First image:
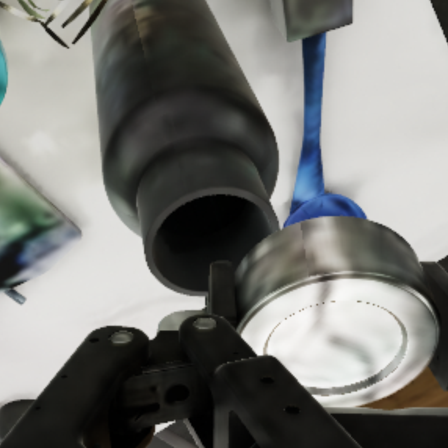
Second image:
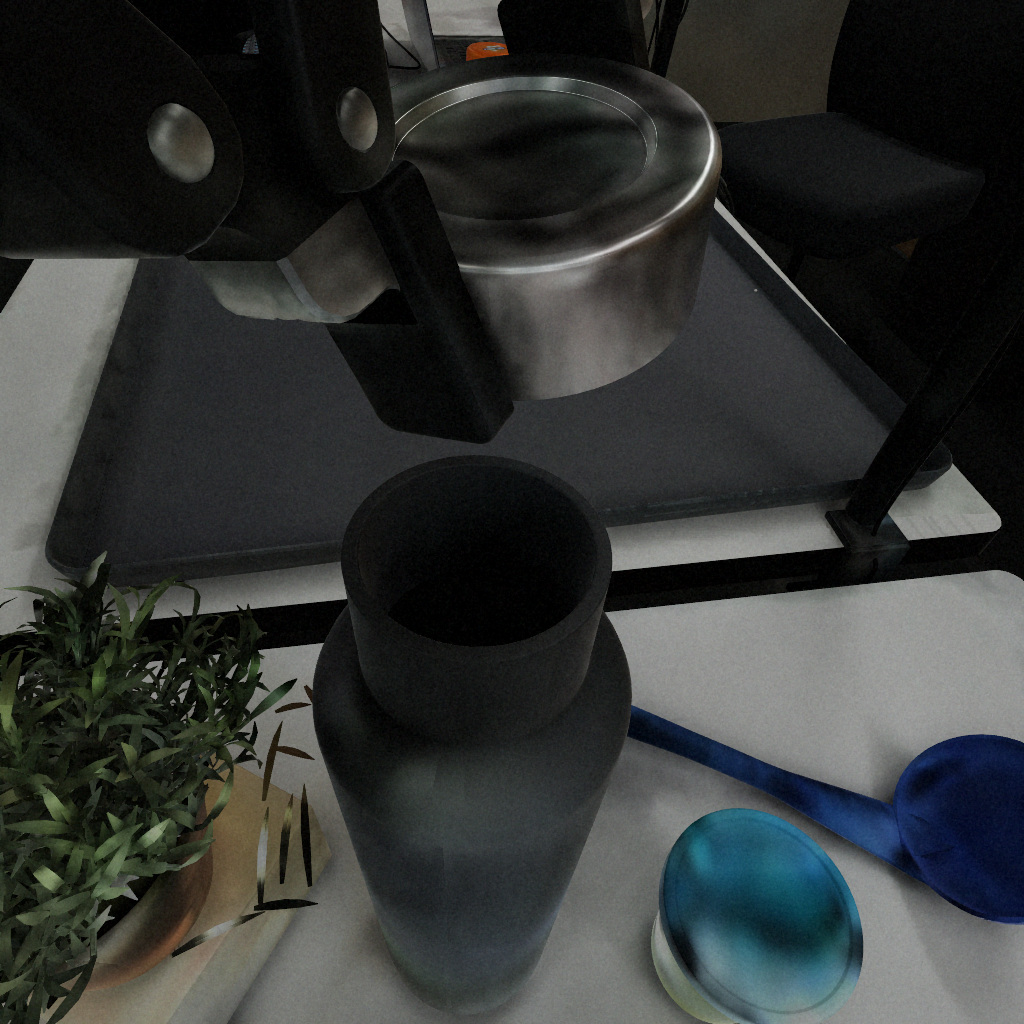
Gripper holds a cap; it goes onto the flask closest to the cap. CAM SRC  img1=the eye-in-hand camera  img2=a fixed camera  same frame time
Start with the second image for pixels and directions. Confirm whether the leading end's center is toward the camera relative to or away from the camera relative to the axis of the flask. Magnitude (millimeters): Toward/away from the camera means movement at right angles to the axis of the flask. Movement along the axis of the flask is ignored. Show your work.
The second image: leading end at (525, 280), flask at (478, 544)
The first image: leading end at (323, 293), flask at (213, 247)
Let g be the gap along the axis, d the offset away from the second image's camera, and s the offset to the right in the second image
s ≈ 5.6 mm
In the second image it looks 44.2 mm out along the axis: 0.65 g + 0.76 d - 0.03 s = 44.2
In the first image it looks 27.6 mm across the axis (right is positive): 0.97 d + 0.25 s = 27.6
Solving: g = 36.7 mm, d = 27.0 mm
So: away, 27.0 mm
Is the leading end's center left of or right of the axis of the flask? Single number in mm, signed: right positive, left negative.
5.6
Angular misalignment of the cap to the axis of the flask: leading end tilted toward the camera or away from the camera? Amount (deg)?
away, 9°
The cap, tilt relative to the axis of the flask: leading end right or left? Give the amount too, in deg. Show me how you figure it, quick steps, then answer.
Leading end at (525, 280)
20 mm back along its center line: (518, 162)
If it were straight, that would be at (534, 152)
The difference has a component of 15.4 px left
At about 6.92 px/mm, that's 15.4 / 6.92 = 2.2 mm
Its back end leans asin(2.2 / 20) = 6° that way, so its leading end points right
So: right, 6°
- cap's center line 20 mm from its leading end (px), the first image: (332, 343)
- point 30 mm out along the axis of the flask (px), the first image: (231, 307)
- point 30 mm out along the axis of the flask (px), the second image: (482, 410)
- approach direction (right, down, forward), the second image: [-0.05, 0.69, 0.72]
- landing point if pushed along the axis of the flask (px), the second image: (513, 446)
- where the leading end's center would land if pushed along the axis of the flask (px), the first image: (289, 221)
